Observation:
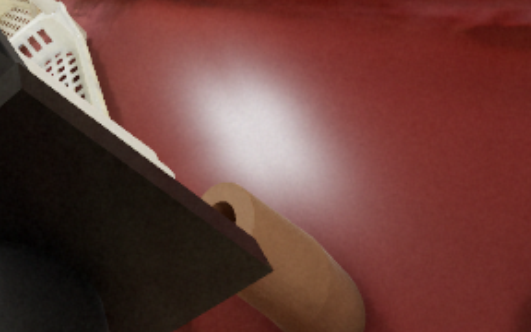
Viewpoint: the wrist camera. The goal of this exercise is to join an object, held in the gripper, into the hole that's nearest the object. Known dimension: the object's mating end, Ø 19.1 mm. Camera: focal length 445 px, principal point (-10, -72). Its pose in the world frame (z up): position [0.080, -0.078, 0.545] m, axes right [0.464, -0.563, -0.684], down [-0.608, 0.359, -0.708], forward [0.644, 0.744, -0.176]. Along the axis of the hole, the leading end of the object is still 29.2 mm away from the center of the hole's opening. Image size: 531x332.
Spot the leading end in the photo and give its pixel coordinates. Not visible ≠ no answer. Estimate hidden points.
(161, 183)
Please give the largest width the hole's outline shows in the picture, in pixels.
48 px
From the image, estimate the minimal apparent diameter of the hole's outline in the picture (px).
32 px
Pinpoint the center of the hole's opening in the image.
(218, 224)
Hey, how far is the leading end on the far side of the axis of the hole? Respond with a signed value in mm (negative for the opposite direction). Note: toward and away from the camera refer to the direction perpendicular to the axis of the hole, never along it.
+2.6
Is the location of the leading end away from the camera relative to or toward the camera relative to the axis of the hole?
Away
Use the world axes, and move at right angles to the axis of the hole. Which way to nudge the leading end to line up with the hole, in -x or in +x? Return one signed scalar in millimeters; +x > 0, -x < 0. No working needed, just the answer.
-1.1
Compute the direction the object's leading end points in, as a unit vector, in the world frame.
[0.15, 0.00, -0.99]
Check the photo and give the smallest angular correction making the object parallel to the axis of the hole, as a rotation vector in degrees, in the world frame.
[-17, 8, -3]
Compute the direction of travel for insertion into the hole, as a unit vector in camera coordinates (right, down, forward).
[0.82, 0.58, -0.05]
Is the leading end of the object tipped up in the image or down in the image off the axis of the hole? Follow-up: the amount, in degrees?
0 degrees
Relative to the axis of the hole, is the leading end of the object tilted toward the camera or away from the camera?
Away
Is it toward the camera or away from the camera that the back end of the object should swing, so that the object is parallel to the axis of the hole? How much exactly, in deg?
Away, 19 degrees
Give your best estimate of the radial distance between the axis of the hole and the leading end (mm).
2.6 mm
